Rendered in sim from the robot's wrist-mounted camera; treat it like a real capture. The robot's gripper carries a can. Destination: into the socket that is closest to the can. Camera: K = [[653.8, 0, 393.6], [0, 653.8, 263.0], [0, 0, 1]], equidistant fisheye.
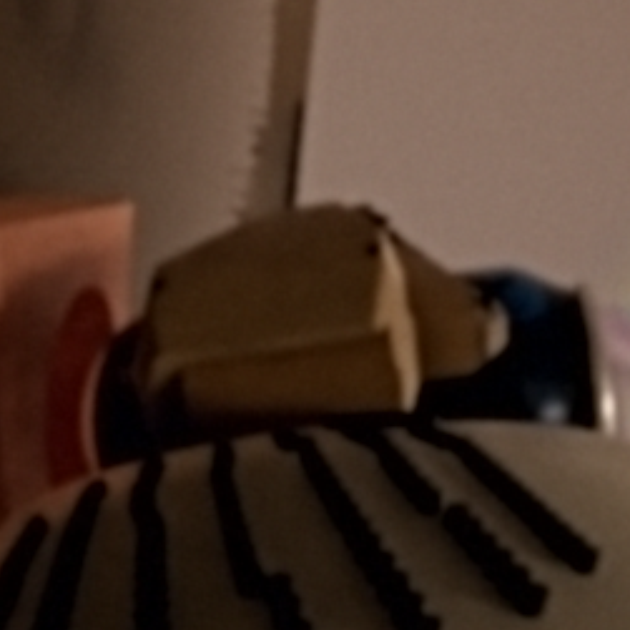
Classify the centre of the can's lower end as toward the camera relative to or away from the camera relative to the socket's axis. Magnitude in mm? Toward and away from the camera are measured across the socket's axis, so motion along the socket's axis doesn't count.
Unclear from this view: probably between 1.0 mm toward and 9.0 mm away. A closer look or another angle would help.
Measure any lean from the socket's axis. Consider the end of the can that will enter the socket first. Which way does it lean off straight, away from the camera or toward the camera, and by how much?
Away from the camera, 24°
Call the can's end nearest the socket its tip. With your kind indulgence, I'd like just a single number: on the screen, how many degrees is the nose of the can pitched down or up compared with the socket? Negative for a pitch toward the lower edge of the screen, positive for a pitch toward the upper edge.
-5°
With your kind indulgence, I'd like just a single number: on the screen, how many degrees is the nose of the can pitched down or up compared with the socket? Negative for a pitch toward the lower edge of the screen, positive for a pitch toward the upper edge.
-5°
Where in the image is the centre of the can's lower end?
(142, 424)
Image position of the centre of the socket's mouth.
(87, 405)
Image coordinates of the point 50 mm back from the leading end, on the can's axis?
(305, 420)
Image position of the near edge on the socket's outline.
(45, 399)
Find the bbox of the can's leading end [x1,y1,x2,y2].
[79, 328, 192, 519]
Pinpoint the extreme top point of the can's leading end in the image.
(143, 329)
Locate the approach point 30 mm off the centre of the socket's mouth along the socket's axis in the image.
(190, 416)
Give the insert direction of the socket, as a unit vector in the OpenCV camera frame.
[-0.99, -0.08, -0.15]
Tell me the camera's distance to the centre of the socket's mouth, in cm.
19.0 cm
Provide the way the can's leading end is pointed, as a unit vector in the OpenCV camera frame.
[-0.97, 0.12, 0.23]
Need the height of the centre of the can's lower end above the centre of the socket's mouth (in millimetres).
15.8 mm
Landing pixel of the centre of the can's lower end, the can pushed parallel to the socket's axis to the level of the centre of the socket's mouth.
(89, 418)
